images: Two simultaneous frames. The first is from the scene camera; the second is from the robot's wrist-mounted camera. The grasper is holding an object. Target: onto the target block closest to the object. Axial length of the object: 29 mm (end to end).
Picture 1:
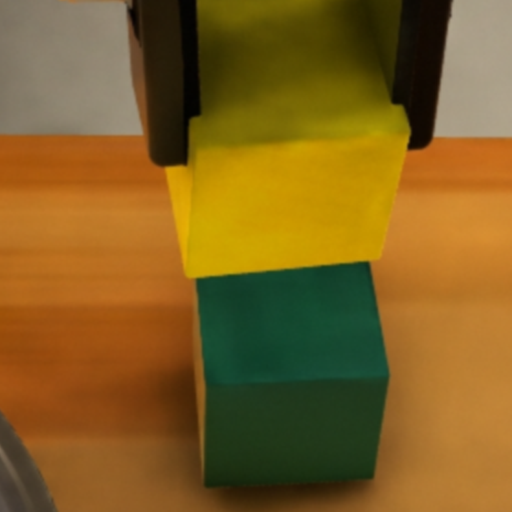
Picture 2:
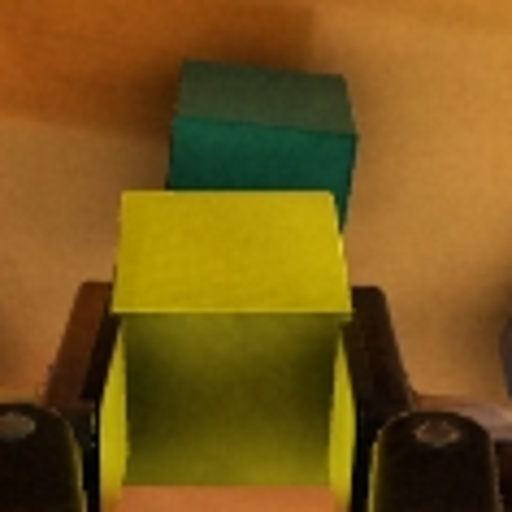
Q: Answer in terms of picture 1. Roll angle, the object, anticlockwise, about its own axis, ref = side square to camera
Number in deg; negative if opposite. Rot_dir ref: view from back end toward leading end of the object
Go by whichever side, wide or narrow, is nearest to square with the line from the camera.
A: 16.4
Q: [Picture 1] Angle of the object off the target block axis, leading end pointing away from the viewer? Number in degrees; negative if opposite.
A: 5.8
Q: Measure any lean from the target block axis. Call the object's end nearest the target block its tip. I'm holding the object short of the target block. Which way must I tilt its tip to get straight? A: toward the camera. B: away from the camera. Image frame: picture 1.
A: A
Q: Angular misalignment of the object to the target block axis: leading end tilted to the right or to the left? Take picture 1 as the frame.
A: Left
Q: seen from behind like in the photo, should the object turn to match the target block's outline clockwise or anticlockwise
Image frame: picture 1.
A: clockwise
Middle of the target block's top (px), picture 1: [289, 309]
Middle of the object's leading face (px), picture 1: [266, 193]
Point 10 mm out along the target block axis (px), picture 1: [292, 268]
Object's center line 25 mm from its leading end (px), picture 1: [282, 81]
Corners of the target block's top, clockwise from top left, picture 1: [192, 246], [367, 239], [392, 376], [204, 386]
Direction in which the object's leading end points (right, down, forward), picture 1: [-0.06, 0.57, 0.82]
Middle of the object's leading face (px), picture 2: [226, 276]
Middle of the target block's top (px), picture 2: [255, 210]
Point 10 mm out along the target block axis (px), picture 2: [256, 237]
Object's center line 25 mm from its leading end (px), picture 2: [229, 385]
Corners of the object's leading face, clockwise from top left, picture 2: [122, 188], [333, 190], [322, 356], [125, 355]
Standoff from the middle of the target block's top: 26.0 mm
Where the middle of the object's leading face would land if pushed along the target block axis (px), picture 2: [228, 201]
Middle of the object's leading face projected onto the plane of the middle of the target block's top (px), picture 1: [260, 306]
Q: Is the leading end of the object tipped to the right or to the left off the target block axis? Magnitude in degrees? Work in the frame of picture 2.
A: Left, 1.5 deg
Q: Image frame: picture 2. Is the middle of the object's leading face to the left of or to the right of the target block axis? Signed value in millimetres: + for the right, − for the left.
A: -4.4
